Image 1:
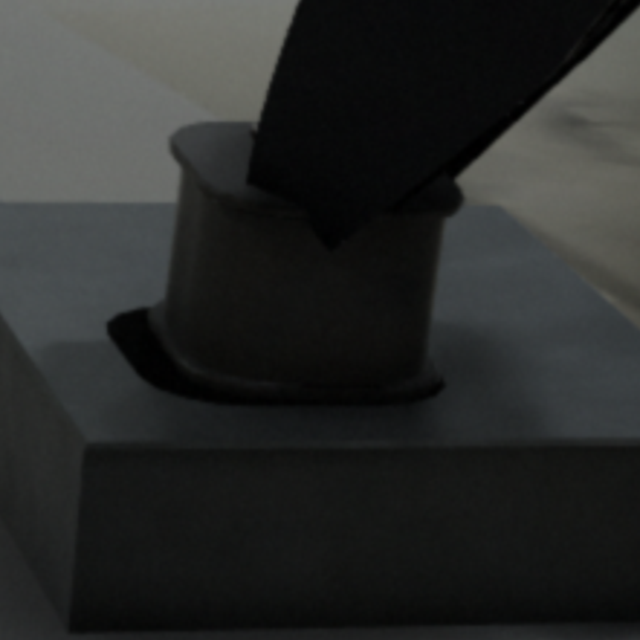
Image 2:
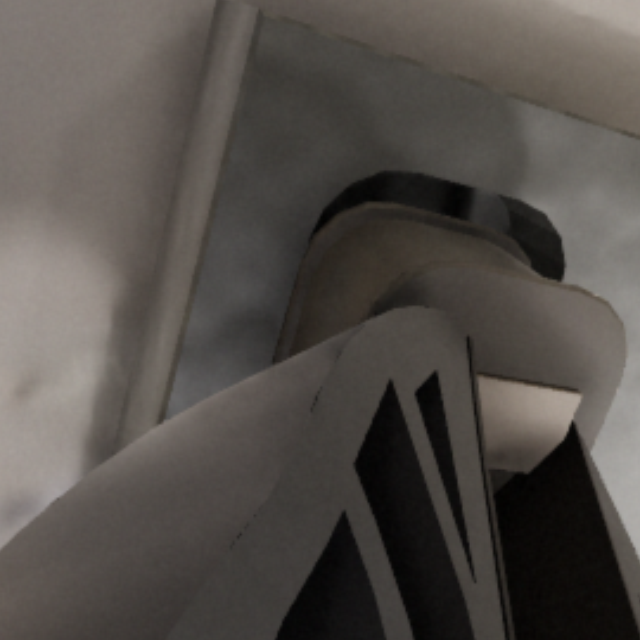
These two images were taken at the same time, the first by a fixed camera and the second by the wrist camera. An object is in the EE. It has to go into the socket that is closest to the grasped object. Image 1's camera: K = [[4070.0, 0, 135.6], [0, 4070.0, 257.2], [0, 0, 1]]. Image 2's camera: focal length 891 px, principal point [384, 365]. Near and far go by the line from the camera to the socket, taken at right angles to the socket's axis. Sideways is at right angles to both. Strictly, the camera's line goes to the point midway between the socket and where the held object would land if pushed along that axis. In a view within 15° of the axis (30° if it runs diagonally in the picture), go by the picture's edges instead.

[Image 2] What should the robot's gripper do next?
Swing the object's tail end 2° up in the image, pivoting on its leading end. Move the object 2 mm up in the image and 2 mm away from the camera. Then push it straight in.
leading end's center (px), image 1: [291, 352]
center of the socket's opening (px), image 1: [273, 354]
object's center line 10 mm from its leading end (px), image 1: [303, 258]
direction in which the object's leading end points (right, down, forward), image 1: [-0.11, 0.94, 0.32]
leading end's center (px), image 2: [403, 333]
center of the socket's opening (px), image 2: [424, 325]
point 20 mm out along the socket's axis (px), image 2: [511, 404]
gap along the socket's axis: 1 mm
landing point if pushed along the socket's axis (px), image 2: [399, 329]
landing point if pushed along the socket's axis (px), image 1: [290, 363]
